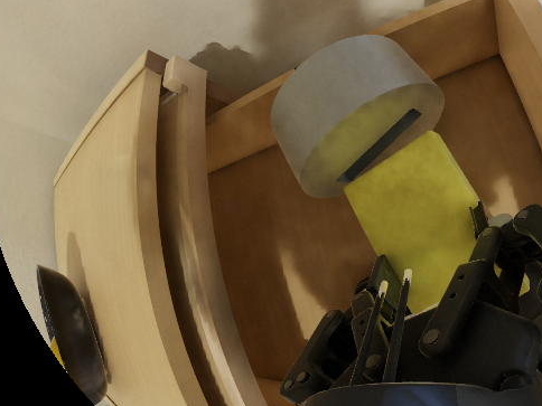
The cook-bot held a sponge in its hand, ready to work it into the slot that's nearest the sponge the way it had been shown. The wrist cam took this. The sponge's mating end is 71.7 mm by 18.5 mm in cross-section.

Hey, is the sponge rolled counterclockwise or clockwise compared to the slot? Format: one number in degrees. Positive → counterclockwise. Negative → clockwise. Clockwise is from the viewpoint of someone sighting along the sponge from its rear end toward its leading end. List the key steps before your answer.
Across its leading end, its midline runs from (348, 187) to (434, 130)
Matched to the slot, that would run from (349, 187) to (433, 130)
So it's rolled about 1° clockwise
So: -1
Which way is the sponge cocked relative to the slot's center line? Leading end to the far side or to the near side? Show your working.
If it were straight, the sponge would be seen about 70° from end-on
It's seen about 75° from end-on
Its rear end leans 75 - 70 = 5° to the far side, so its leading end points to the near side
So: near side
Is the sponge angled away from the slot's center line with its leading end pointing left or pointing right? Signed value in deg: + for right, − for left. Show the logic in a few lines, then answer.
Leading end at (389, 160)
50 mm back along its center line: (427, 228)
If it were straight, that would be at (436, 222)
The difference has a component of 10.7 px left
At about 1.64 px/mm, that's 10.7 / 1.64 = 6.5 mm
Its rear end leans asin(6.5 / 50) = 7° that way, so its leading end points right
So: 7
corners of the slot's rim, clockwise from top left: (334, 181), (411, 107), (422, 113), (350, 182)
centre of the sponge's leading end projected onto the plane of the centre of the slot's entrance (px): (379, 147)
